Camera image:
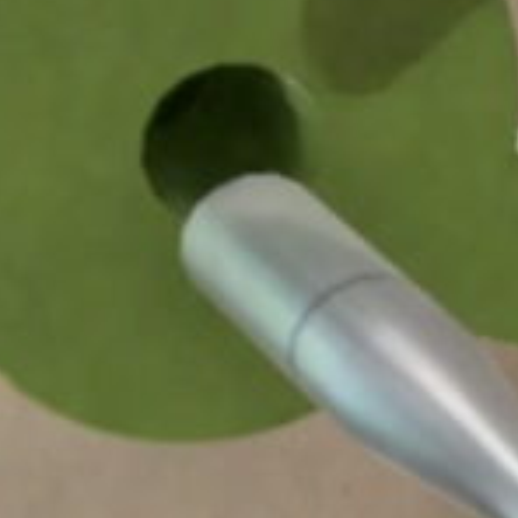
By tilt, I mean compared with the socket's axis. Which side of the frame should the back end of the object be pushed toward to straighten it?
Left
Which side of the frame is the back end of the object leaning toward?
Right
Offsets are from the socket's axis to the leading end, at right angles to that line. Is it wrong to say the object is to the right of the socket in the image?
Yes
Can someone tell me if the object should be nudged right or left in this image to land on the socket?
It should be nudged right.
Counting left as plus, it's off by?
4.2 mm
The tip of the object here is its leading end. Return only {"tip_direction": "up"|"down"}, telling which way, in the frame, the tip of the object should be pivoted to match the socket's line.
{"tip_direction": "down"}
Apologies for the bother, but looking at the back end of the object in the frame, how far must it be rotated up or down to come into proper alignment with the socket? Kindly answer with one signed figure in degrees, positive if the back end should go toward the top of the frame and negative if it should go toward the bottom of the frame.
+8°
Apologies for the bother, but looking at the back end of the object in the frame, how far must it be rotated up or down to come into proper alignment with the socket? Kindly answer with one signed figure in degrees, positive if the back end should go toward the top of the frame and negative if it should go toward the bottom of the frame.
+8°
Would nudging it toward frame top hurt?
No
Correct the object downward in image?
No
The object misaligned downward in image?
Yes
